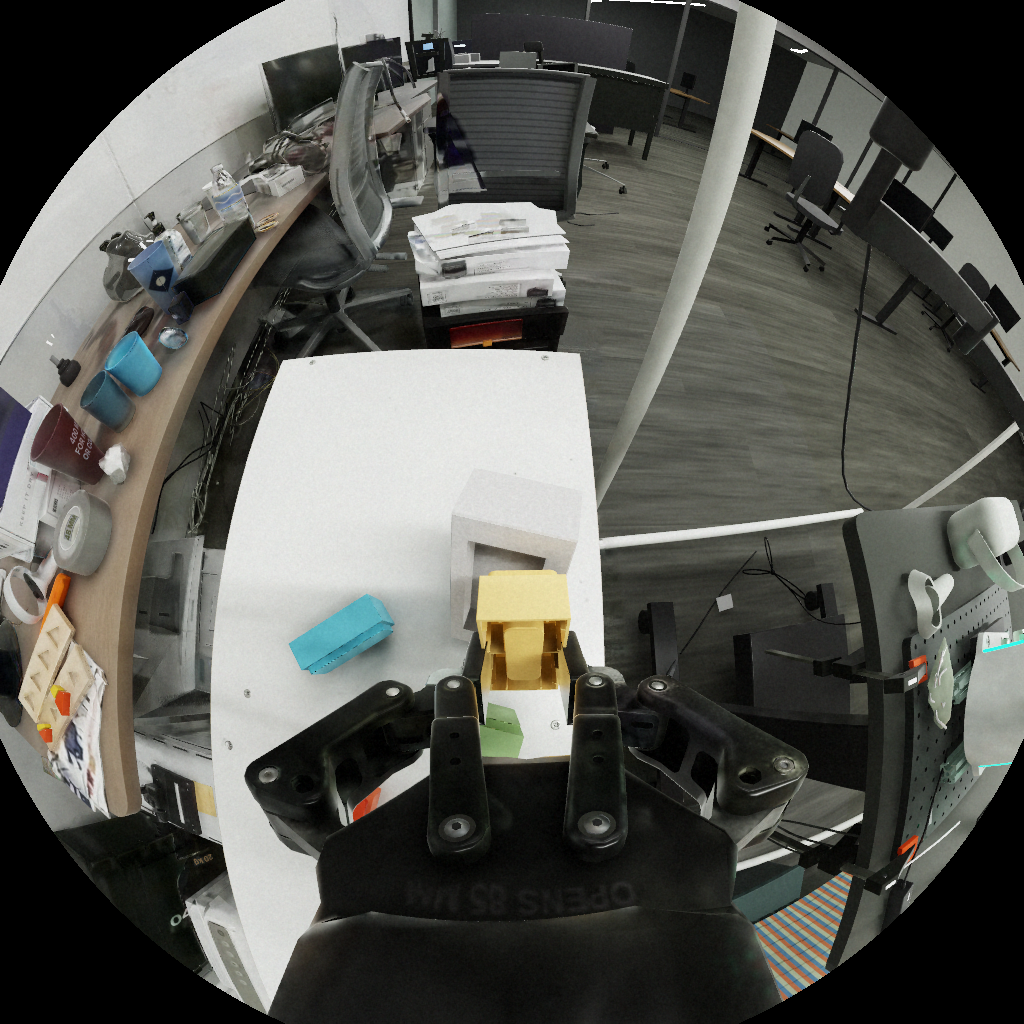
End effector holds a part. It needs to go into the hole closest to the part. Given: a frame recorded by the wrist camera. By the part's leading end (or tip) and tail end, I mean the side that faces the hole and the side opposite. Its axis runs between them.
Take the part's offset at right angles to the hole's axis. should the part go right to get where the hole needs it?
no
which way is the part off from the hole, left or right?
right
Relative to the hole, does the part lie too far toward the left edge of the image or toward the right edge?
It lies too far toward the right edge.
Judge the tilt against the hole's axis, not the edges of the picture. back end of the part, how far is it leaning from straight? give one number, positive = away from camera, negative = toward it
+2°
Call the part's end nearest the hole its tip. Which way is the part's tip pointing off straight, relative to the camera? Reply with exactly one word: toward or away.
toward
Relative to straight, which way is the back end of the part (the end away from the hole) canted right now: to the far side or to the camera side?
Far side
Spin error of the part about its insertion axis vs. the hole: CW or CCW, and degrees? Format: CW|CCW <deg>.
CCW 8
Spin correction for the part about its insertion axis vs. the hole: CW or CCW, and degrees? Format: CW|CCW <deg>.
CW 8
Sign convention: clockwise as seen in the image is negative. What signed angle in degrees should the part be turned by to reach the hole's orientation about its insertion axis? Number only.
-8
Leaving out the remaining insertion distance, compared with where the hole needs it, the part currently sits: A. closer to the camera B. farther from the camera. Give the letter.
A
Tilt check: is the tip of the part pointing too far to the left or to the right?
left
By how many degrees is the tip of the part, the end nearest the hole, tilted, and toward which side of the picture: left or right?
11° to the left
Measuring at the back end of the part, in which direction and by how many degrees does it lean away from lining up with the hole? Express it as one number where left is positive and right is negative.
-11°
